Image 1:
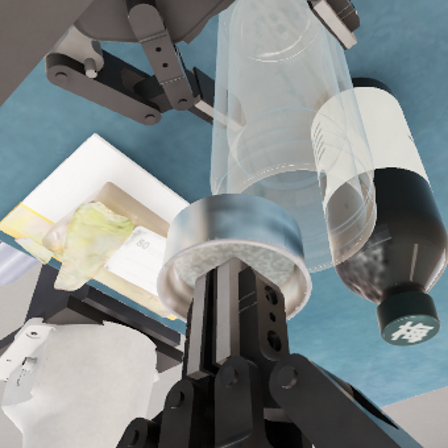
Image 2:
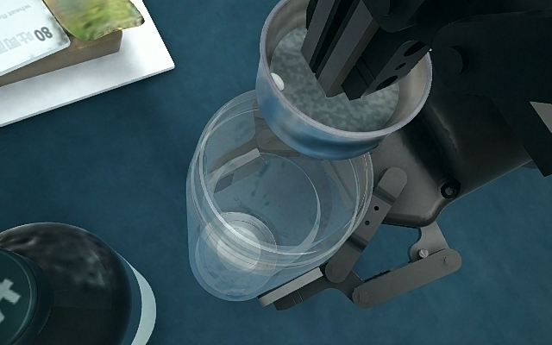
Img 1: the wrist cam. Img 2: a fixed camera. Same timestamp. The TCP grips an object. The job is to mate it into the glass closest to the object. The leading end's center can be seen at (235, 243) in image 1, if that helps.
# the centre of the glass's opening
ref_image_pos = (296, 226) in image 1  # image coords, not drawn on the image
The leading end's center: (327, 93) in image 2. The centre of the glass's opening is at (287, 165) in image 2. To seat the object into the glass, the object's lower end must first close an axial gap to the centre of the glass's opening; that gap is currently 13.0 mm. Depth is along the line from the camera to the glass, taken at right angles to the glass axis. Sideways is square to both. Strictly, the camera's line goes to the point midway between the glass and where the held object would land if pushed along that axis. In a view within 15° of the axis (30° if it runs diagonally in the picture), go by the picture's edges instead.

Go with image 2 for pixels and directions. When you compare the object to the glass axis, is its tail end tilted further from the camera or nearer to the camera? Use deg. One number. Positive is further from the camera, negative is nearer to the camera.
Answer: 0

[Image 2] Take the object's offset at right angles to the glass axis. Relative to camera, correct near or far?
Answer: Near
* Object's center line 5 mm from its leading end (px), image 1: (234, 253)
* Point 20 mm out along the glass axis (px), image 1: (300, 267)
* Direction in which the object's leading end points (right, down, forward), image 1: [-0.03, -0.79, 0.61]
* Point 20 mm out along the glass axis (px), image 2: (301, 142)
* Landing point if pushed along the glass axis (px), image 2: (316, 111)
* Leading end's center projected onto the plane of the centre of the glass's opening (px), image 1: (235, 217)

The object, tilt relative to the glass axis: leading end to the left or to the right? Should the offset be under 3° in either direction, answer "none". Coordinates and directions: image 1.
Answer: none

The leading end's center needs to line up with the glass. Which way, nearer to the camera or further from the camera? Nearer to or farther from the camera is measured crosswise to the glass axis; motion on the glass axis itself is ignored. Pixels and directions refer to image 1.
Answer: Further

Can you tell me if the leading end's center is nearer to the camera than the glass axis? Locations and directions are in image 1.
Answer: Yes
